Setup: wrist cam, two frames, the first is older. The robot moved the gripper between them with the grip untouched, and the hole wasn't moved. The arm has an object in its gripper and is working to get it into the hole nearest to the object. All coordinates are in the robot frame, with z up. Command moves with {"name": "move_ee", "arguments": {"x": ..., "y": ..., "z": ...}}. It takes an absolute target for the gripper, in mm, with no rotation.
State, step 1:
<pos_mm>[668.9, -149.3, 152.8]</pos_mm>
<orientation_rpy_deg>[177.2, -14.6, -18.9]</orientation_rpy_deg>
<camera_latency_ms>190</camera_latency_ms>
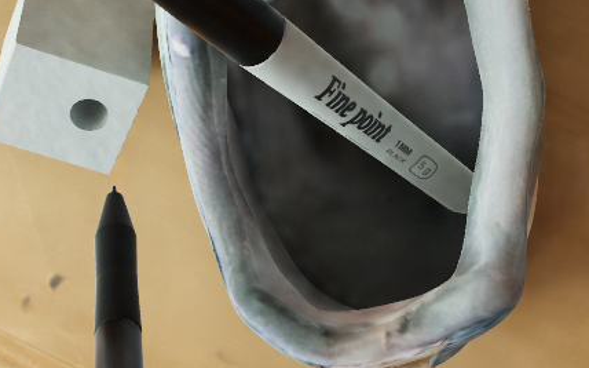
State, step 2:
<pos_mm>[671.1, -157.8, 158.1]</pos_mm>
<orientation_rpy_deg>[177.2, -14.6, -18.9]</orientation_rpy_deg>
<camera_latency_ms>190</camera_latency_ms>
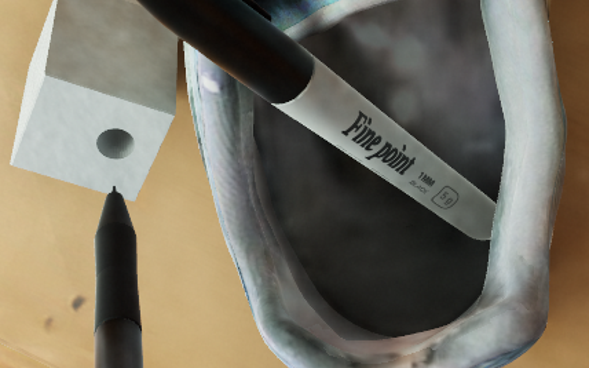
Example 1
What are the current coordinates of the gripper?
[671.1, -157.8, 158.1]
